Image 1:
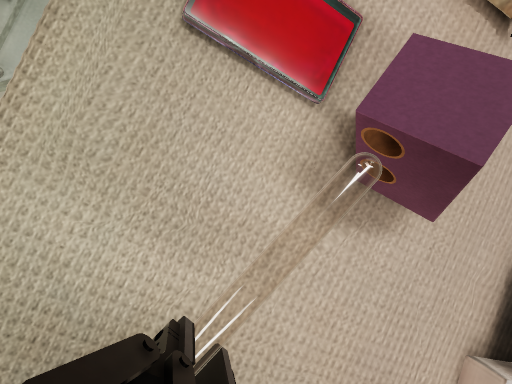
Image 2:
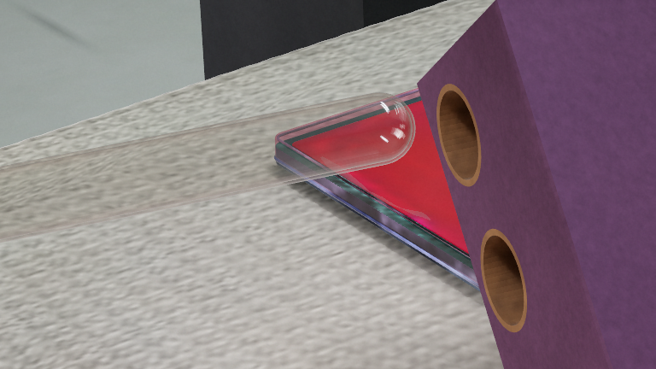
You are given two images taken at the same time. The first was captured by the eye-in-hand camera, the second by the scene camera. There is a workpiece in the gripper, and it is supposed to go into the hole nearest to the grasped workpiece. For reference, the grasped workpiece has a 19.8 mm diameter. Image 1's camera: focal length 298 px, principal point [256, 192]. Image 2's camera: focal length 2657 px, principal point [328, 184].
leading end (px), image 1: [375, 157]
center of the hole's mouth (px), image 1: [381, 143]
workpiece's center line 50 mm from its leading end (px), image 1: [317, 218]
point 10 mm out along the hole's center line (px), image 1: [372, 156]
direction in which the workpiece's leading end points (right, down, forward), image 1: [0.70, -0.71, 0.09]
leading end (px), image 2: [413, 121]
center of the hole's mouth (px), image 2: [458, 135]
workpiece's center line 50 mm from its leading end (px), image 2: [236, 157]
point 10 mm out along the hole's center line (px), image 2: [425, 142]
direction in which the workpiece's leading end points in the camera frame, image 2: [0.96, -0.20, 0.21]
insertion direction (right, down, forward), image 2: [0.92, -0.20, 0.33]
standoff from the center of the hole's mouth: 12.7 mm
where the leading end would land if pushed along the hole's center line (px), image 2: [455, 112]
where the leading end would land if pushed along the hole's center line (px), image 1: [387, 140]

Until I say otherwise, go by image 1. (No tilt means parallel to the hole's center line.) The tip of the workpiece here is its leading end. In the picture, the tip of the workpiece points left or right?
right

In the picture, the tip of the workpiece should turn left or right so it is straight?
left

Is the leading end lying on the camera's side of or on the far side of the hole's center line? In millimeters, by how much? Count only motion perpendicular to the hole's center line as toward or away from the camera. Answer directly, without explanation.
camera's side, 6.2 mm

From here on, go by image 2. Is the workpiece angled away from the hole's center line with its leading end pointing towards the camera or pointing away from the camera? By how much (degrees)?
towards, 7.0°

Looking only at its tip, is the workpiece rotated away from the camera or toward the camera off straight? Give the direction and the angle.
Toward the camera, 7.0°
